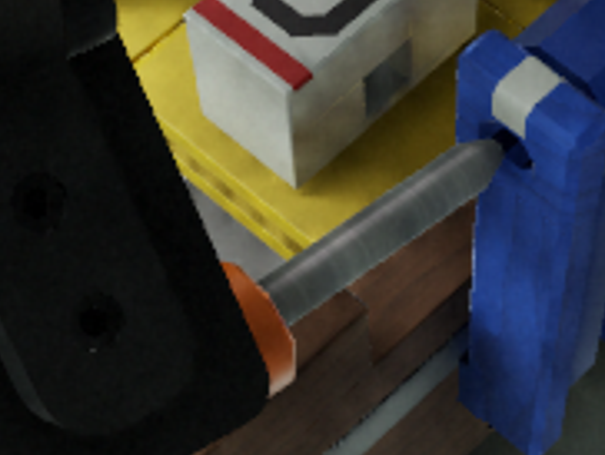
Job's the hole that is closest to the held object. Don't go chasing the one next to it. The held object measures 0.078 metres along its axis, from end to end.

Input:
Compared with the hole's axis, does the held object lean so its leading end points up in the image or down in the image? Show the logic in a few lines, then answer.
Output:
Leading end at (496, 148)
30 mm back along its center line: (294, 288)
If it were straight, that would be at (310, 314)
The difference has a component of 29.4 px up in the image
At about 9.12 px/mm, that's 29.4 / 9.12 = 3.2 mm
Its rear end leans asin(3.2 / 30) = 6° that way, so its leading end points down in the image
So: down
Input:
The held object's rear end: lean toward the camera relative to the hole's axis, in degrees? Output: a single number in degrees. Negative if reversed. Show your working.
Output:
If it were straight, the held object would be seen about 64° from end-on
It's seen about 62° from end-on
Its rear end leans 64 - 62 = 2° toward the camera, so its leading end points away from the camera
So: +2
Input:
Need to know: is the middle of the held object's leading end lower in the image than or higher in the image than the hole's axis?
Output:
higher
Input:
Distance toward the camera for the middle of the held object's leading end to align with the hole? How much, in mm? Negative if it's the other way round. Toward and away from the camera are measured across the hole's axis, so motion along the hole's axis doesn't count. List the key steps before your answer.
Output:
Leading end at (496, 148), hole at (506, 151)
Gap along the axis ≈ 2.1 mm
Pushed straight in, it lands at (509, 137)
Its miss has a component of 11.7 px toward the camera
Scale that way ≈ 3.91 px/mm
Offset = 11.7 / 3.91 = 3.0 mm
So: -3.0
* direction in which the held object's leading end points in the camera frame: [0.77, -0.57, 0.29]
